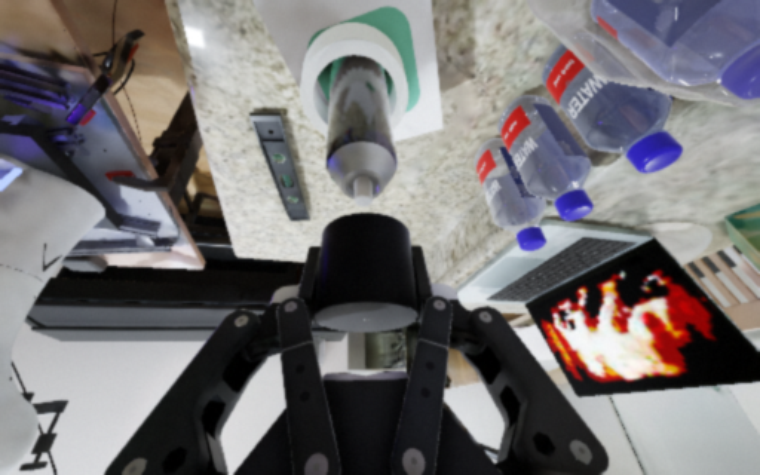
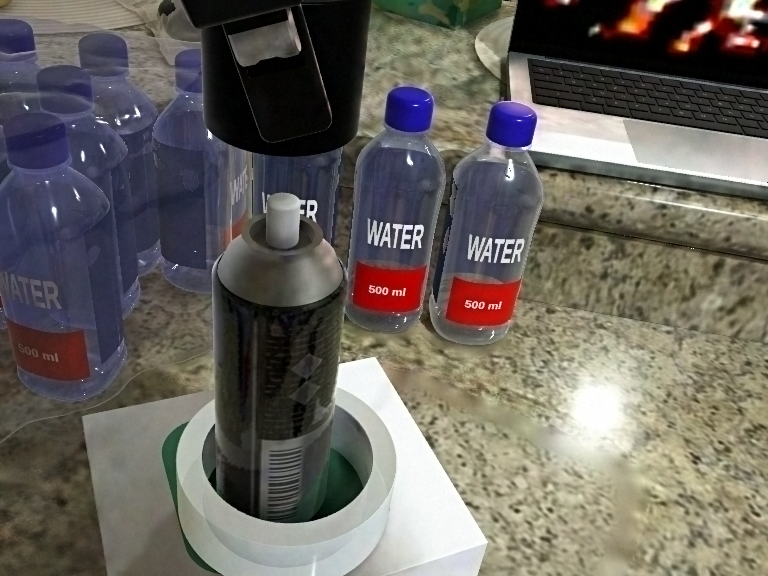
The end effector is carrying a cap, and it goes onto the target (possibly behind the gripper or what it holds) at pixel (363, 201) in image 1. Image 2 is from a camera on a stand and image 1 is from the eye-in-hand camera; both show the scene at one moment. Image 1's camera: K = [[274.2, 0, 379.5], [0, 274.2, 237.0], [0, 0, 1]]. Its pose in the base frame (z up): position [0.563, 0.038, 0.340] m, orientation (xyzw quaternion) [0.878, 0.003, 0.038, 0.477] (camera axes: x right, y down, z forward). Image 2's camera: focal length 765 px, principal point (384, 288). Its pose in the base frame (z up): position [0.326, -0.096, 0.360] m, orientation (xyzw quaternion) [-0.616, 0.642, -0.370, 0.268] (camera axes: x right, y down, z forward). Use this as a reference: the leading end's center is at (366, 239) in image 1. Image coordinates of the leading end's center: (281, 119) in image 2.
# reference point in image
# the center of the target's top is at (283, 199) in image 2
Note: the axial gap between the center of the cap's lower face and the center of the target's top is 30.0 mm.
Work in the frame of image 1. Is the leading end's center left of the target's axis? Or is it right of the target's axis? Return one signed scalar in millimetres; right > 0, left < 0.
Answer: 0.8
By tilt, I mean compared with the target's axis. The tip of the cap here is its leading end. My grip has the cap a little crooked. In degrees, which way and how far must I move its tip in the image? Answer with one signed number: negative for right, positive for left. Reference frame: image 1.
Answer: 2°
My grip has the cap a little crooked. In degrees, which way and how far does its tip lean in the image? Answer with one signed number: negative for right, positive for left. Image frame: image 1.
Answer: -2°
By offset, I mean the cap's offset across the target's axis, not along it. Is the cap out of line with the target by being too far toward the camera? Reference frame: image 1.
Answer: Yes
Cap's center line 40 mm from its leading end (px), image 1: (366, 305)
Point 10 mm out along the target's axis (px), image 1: (364, 214)
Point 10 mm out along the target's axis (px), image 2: (284, 174)
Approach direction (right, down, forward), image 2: [-0.11, 0.80, 0.58]
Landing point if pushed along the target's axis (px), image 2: (279, 198)
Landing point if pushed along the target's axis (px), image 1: (364, 200)
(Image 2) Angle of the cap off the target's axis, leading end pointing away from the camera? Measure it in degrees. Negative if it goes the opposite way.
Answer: 2
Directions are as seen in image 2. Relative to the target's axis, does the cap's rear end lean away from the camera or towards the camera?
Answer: Towards
